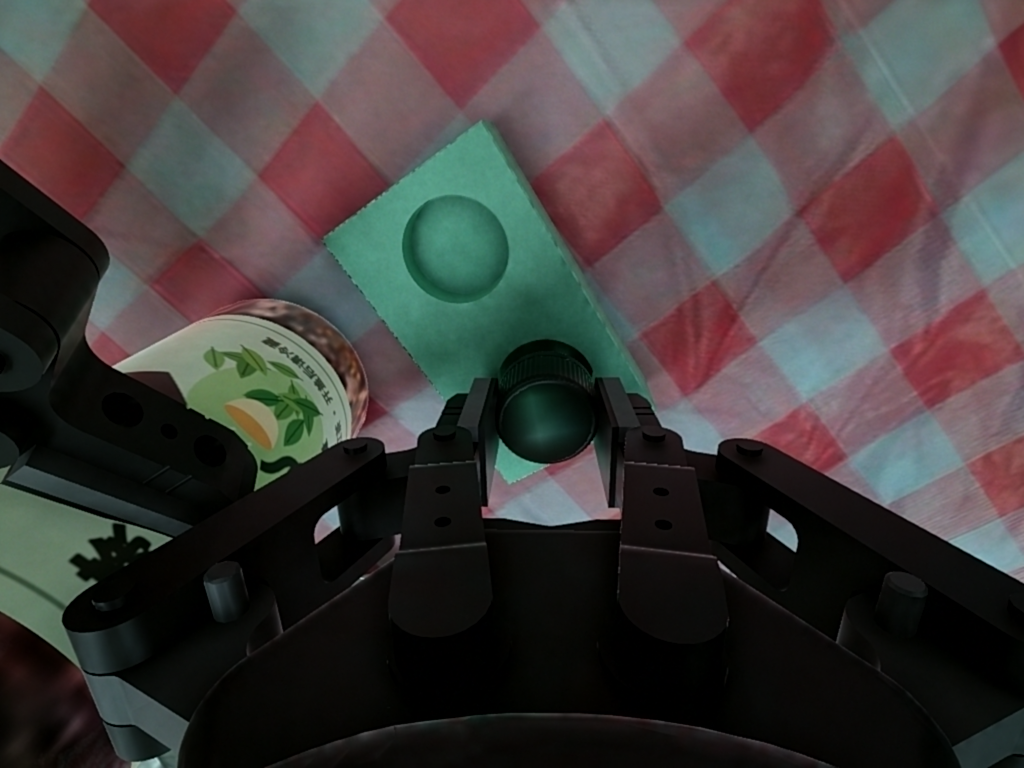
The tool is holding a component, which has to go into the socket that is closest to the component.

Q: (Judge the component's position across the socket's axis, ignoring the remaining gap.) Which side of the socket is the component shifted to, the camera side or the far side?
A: The far side, 2 mm.

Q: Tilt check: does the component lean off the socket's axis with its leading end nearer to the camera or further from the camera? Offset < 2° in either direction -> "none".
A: none

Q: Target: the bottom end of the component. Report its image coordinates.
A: [546, 394]

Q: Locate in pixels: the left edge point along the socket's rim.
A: [497, 383]

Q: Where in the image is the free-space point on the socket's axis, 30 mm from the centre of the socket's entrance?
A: [543, 434]

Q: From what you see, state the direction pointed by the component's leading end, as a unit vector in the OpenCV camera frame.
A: [0.05, -0.45, 0.89]

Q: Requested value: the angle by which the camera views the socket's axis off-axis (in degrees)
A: 26

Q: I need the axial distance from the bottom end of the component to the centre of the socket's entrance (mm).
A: 4

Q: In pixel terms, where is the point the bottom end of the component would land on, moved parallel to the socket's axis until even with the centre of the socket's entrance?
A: [546, 389]
